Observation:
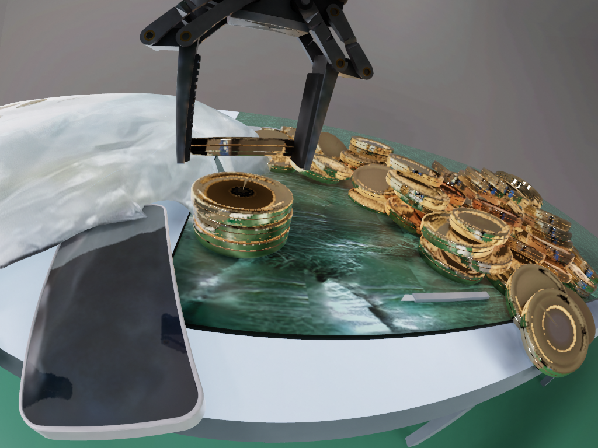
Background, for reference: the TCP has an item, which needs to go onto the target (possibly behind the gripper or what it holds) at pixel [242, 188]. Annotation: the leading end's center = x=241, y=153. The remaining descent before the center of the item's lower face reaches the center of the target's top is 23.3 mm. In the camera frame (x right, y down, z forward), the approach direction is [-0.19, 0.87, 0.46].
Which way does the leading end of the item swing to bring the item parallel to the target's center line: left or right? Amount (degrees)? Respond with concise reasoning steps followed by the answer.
Leading end at x=241, y=153
10 mm back along its center line: x=241, y=139
If it were straight, that would be at x=243, y=140
The difference has a component of 1.5 px left
At about 1.43 px/mm, that's 1.5 / 1.43 = 1.0 mm
Its upper end leans asin(1.0 / 10) = 6° that way, so its leading end points right
So: Left, 6°
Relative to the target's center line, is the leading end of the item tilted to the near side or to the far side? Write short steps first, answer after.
If it were straight, the item would be seen about 75° from end-on
It's seen about 88° from end-on
Its upper end leans 88 - 75 = 13° to the far side, so its leading end points to the near side
So: Near side
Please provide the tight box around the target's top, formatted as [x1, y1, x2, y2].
[191, 171, 292, 211]
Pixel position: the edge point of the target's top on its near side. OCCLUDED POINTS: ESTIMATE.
x=240, y=211
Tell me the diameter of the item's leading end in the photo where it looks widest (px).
102 px
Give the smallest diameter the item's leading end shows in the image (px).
4 px
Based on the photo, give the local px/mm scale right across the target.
1.4
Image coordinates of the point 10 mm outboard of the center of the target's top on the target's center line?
x=244, y=174
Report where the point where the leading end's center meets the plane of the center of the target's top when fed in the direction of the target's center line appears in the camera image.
x=237, y=184
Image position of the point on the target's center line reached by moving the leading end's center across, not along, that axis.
x=246, y=156
